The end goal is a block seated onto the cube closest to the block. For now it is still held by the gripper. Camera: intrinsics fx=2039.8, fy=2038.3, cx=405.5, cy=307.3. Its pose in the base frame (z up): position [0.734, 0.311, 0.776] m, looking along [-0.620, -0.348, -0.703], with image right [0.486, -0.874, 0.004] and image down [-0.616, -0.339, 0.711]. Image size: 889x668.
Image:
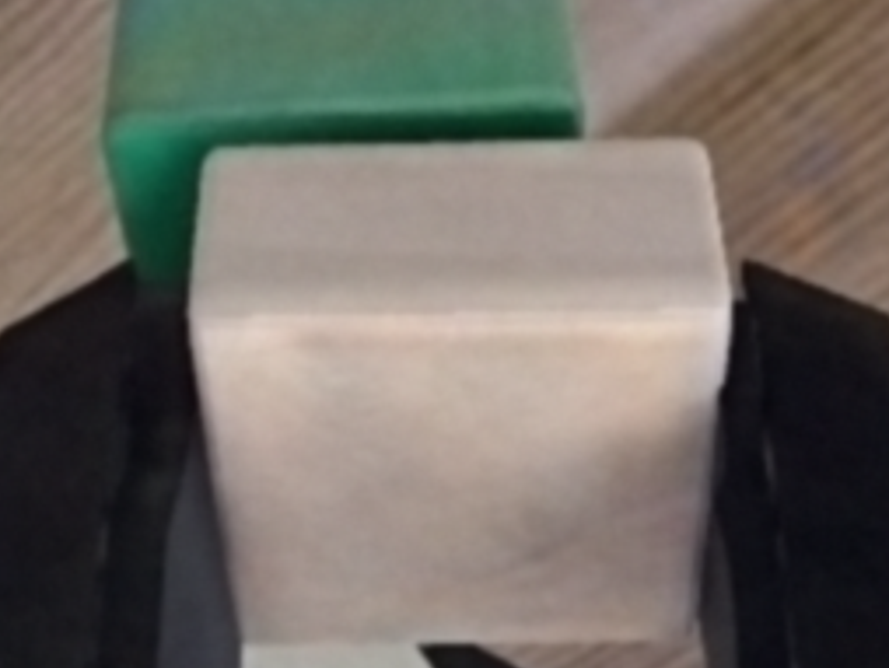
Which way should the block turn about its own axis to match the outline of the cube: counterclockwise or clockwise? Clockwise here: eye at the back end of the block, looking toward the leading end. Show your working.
Across its leading end, its midline runs from (227, 318) to (688, 309)
Matched to the cube, that would run from (228, 324) to (688, 303)
So it's rolled about 2° clockwise
=> Counterclockwise
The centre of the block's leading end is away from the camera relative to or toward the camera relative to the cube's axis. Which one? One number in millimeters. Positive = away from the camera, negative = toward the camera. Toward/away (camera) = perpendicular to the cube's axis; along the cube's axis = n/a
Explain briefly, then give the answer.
Leading end at (457, 313), cube at (358, 287)
Gap along the axis ≈ 2.9 mm
Pushed straight on, it lands at (456, 281)
Its miss has a component of 5.6 px toward the camera
Scale that way ≈ 11.03 px/mm
Offset = 5.6 / 11.03 = 0.5 mm
=> -0.5
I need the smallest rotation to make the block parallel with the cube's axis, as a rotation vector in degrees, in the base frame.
[1, 0, 0]
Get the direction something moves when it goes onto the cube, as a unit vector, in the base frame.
[0.00, 0.00, -1.00]
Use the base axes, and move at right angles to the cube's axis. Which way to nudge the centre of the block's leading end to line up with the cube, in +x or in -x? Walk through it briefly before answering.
Move right ≈ -6.3 mm, along [0.49, -0.87, 0.00]
Move away from the camera ≈ 0.5 mm, along [-0.87, -0.49, 0.00]
x: -6.3 × 0.49 + 0.5 × -0.87 = -3.5 mm
=> -x
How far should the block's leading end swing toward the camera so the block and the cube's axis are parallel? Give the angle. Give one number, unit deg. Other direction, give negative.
0
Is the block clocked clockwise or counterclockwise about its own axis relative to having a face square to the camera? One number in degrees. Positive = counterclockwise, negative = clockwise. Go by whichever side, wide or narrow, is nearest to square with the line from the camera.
0
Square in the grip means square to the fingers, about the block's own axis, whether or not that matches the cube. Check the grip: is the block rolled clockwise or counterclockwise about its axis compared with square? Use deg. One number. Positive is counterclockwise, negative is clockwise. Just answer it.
-1
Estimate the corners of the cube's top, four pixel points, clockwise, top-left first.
(89, 123), (586, 95), (589, 428), (166, 449)
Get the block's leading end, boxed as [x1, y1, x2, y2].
[203, 123, 705, 473]
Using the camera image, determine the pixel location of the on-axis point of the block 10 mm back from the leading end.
(459, 432)
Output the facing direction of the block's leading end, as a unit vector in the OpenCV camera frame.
[0.01, -0.71, 0.71]
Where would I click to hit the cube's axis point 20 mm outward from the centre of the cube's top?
(354, 532)
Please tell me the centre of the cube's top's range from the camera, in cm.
13.2 cm
